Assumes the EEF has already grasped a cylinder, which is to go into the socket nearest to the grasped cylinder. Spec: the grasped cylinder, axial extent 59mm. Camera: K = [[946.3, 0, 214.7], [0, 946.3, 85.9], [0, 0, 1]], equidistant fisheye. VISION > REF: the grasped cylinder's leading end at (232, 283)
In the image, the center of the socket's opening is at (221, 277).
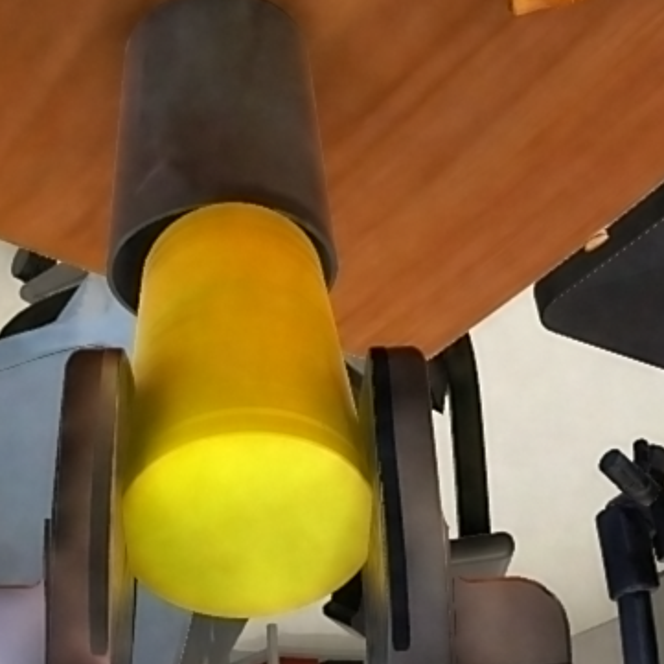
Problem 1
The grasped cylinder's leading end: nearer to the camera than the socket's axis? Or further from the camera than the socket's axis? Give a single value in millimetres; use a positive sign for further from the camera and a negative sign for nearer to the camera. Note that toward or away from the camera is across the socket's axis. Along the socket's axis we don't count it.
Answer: -18.1
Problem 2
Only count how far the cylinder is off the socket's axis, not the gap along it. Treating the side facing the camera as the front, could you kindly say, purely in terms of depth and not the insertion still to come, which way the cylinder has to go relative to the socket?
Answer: Toward the back
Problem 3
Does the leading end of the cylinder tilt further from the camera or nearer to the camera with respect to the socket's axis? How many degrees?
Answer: 26.2° further
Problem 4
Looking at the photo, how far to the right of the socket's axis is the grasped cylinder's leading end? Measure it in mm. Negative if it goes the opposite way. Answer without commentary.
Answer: 1.8
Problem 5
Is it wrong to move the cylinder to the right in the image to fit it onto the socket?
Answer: Yes
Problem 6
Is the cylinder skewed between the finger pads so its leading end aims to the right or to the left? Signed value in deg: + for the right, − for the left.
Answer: -2.2
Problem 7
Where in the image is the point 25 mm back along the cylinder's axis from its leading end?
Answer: (237, 367)
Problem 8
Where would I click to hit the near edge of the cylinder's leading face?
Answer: (229, 201)
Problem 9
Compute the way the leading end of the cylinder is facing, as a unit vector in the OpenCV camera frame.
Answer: [-0.01, -0.29, 0.96]
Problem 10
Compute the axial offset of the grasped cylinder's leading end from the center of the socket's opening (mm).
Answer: 14.3
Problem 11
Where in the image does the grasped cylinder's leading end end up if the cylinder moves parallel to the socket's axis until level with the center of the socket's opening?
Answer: (230, 216)
